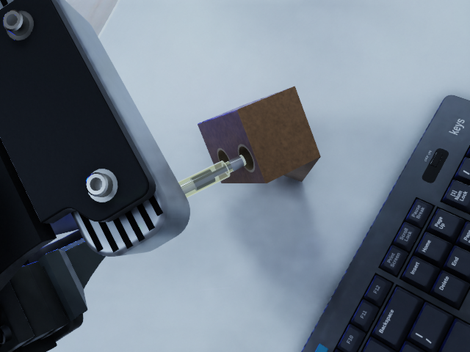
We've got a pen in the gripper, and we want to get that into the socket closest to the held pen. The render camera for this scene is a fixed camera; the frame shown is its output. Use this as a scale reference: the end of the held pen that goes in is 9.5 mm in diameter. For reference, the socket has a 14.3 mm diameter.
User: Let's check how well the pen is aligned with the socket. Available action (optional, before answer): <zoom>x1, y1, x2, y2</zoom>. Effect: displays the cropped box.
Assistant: <zoom>160, 110, 260, 210</zoom>
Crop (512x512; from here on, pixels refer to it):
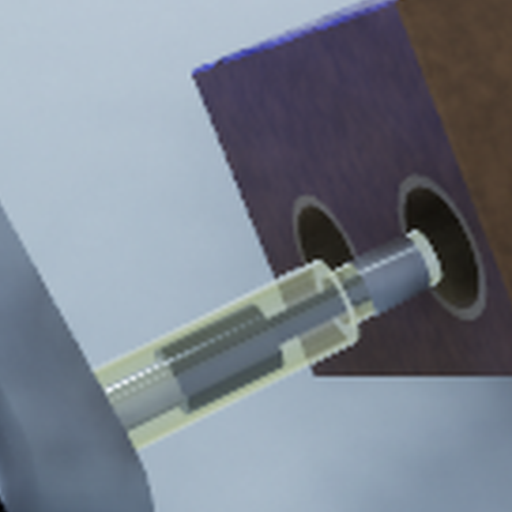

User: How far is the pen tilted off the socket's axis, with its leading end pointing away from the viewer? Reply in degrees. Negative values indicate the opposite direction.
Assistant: -6

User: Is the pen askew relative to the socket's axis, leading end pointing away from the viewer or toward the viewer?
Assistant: Toward

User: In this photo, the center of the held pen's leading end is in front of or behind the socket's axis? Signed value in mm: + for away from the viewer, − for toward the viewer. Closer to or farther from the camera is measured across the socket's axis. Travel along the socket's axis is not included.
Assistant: 0

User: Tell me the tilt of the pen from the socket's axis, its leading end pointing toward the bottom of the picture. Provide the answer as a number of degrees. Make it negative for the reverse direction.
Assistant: -1
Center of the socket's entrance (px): x=441, y=247
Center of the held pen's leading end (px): x=426, y=255
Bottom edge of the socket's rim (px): x=469, y=308
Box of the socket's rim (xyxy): [404, 185, 479, 309]
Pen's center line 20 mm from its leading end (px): x=264, y=336
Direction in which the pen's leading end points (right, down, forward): [0.86, -0.43, 0.28]
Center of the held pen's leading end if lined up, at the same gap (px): x=425, y=255
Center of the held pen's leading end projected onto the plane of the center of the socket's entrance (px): x=442, y=248
